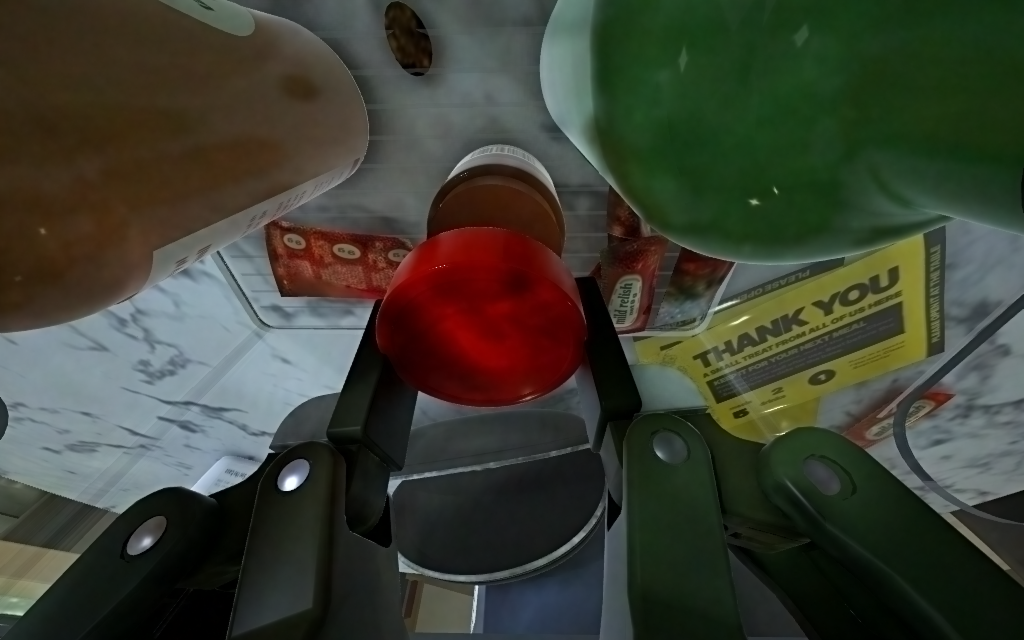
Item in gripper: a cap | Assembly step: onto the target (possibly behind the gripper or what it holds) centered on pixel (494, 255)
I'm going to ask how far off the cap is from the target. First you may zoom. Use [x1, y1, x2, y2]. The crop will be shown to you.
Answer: [300, 100, 650, 450]
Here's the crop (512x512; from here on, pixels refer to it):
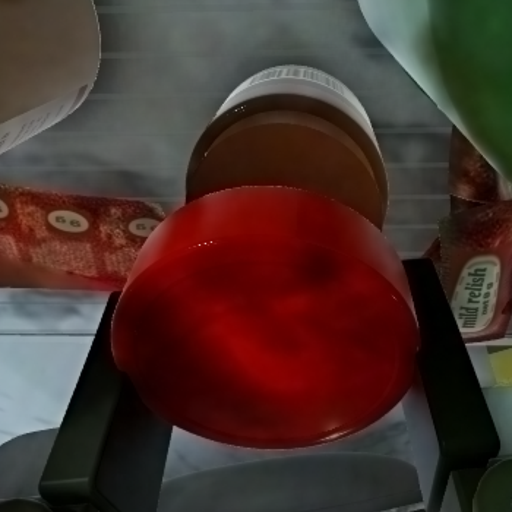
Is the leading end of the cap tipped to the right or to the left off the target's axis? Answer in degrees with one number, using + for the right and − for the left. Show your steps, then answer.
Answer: Leading end at (272, 310)
10 mm back along its center line: (268, 355)
If it were straight, that would be at (267, 350)
The difference has a component of 2.5 px to the right
At about 6.78 px/mm, that's 2.5 / 6.78 = 0.4 mm
Its rear end leans asin(0.4 / 10) = 2° that way, so its leading end points to the left
=> -2
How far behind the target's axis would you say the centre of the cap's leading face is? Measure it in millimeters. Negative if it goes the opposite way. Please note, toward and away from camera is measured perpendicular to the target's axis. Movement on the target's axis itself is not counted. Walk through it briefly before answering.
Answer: Leading end at (272, 310), target at (283, 226)
Gap along the axis ≈ 24.0 mm
Pushed straight on, it lands at (282, 243)
Its miss has a component of 16.3 px away from the viewer
Scale that way ≈ 4.45 px/mm
Offset = 16.3 / 4.45 = 3.7 mm
=> +3.7
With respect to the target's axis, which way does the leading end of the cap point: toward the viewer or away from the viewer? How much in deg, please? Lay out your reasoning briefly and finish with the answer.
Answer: If it were straight, the cap would be seen about 36° from end-on
It's seen about 41° from end-on
Its rear end leans 41 - 36 = 5° away from the viewer, so its leading end points toward the viewer
=> toward, 5 deg
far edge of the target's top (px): (272, 306)
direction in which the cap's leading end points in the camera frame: [0.00, -0.68, 0.74]
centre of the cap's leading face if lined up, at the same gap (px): (274, 292)
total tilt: 6 deg
